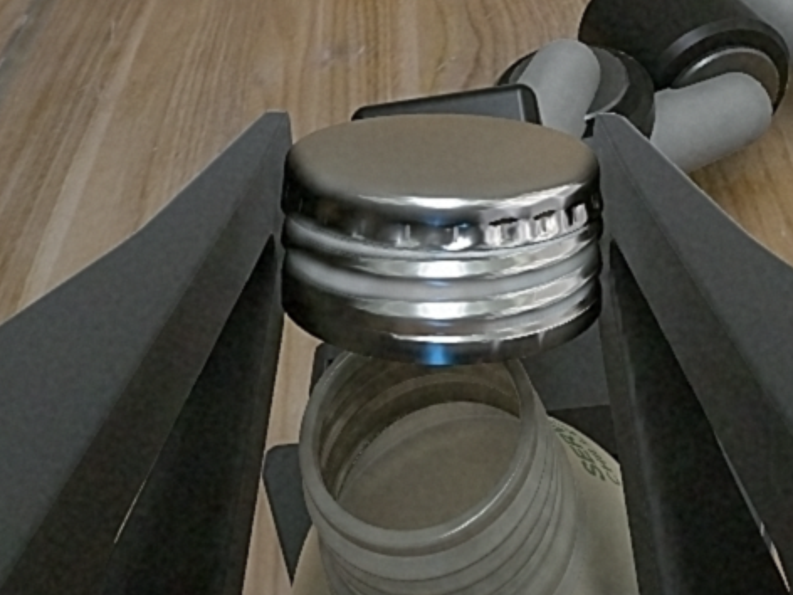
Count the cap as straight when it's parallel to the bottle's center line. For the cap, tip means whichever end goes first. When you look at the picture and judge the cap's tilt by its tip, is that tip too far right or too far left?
The tip is too far left.

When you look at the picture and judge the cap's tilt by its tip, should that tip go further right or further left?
The tip should go further right.

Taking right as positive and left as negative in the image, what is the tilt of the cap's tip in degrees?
-18.0°

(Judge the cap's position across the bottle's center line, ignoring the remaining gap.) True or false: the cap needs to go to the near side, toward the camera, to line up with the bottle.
False

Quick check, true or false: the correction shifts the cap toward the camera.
False

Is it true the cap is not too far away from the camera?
Yes

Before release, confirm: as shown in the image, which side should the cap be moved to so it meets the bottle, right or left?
Left

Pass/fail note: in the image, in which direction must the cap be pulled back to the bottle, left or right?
Left

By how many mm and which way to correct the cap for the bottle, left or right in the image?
8 mm left

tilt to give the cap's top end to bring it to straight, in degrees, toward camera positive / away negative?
+24.1°

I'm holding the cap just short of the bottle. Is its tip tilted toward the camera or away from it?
Toward the camera.

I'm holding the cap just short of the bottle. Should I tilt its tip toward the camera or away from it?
Away from the camera.
